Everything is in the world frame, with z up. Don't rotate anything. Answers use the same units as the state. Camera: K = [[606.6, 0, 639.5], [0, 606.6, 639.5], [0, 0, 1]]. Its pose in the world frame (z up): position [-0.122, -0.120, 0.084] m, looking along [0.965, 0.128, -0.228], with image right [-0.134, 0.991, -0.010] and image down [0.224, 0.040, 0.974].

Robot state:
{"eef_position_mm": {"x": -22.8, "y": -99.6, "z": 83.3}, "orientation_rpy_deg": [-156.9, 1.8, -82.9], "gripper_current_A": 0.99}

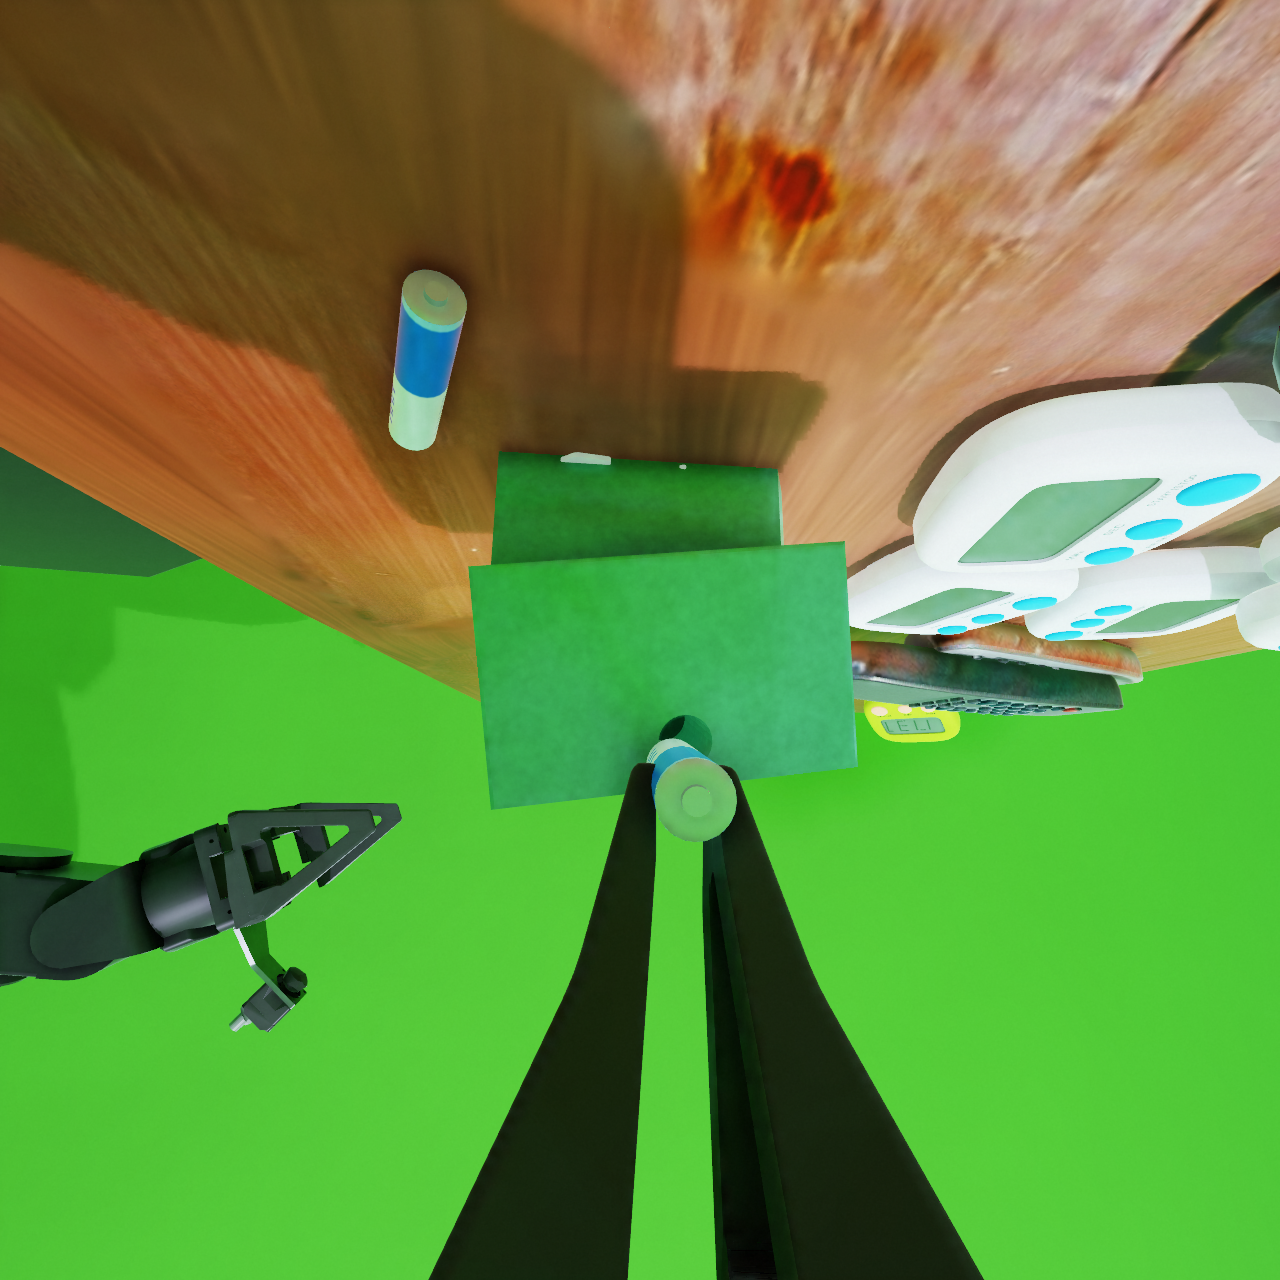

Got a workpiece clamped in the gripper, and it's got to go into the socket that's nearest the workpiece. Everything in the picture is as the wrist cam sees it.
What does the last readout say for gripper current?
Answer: 0.99 A
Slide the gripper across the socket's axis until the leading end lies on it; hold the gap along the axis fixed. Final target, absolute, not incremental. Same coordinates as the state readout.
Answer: {"x": -23.9, "y": -96.8, "z": 79.3}
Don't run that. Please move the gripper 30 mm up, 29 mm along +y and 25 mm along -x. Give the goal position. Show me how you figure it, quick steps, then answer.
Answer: Now at {"x": -22.8, "y": -99.6, "z": 83.3}
Move by {"x": -25.0, "y": 29.0, "z": 30.0}
x: -22.8 - 25.0 = -47.8
y: -99.6 + 29.0 = -70.6
z: 83.3 + 30.0 = 113.3
So: {"x": -47.8, "y": -70.6, "z": 113.3}
